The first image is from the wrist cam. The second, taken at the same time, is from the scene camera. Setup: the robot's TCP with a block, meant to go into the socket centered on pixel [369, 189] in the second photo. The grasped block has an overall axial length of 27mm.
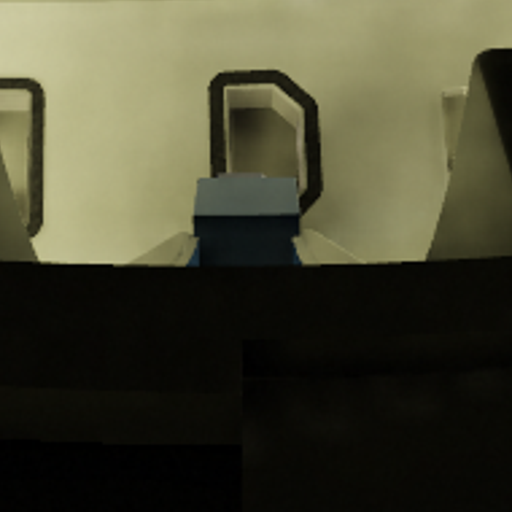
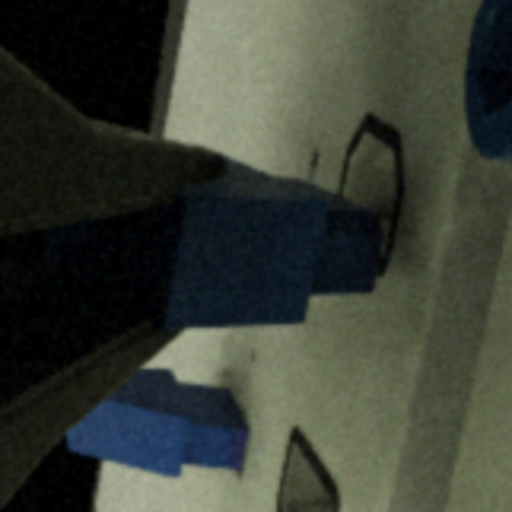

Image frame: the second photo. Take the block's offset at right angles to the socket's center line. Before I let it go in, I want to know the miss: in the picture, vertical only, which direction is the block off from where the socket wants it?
Down
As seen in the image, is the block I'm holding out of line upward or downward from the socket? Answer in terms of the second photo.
downward
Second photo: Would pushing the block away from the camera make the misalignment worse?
No
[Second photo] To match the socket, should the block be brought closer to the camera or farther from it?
Farther
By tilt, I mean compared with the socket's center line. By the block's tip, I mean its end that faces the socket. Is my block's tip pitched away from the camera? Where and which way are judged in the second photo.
Yes.
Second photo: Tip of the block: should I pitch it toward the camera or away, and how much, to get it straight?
Toward, 26°
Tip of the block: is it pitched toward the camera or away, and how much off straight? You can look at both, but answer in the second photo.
Away, 26°
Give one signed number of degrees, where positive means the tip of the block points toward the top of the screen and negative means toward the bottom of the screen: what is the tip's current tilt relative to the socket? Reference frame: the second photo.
6
